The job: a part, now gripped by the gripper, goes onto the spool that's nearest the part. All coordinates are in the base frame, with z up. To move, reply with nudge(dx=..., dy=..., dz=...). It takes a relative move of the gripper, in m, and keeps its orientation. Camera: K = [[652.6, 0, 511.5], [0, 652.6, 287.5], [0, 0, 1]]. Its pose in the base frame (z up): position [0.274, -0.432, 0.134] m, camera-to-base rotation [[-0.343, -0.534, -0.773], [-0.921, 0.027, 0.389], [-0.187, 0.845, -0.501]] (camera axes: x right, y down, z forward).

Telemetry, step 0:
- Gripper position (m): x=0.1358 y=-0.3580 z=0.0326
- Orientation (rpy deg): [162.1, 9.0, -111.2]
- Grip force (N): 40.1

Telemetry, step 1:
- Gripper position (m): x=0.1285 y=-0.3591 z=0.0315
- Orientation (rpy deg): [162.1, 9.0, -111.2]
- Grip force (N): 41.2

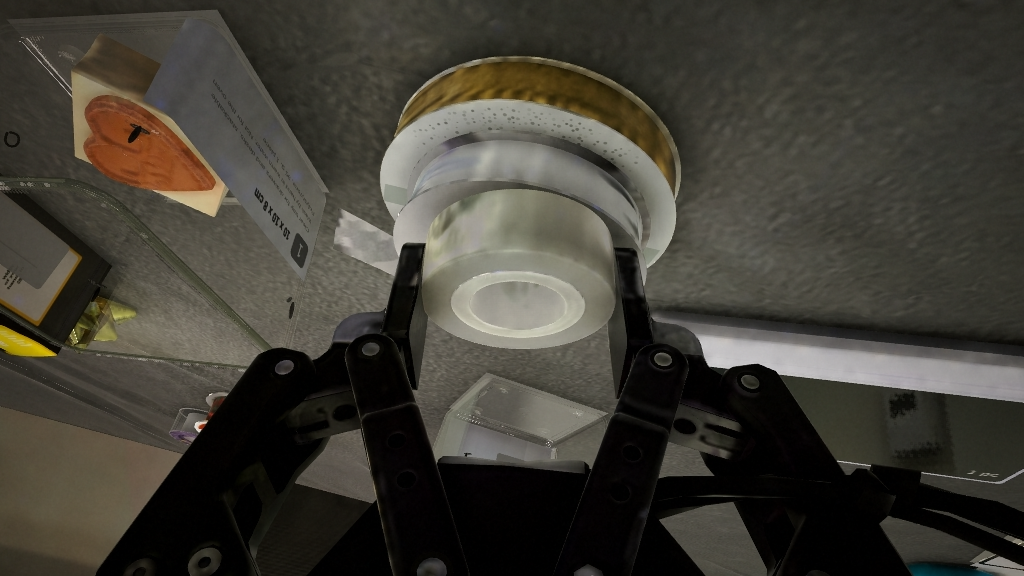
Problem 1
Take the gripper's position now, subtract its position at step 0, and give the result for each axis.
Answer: x=-0.0073 y=-0.0011 z=-0.0011
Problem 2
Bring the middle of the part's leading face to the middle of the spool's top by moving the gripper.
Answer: nudge(dx=-0.0202, dy=0.0085, dz=-0.0078)
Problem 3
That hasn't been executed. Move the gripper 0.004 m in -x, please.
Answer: nudge(dx=-0.0040, dy=0.0000, dz=0.0000)
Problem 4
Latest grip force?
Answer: 41.2 N
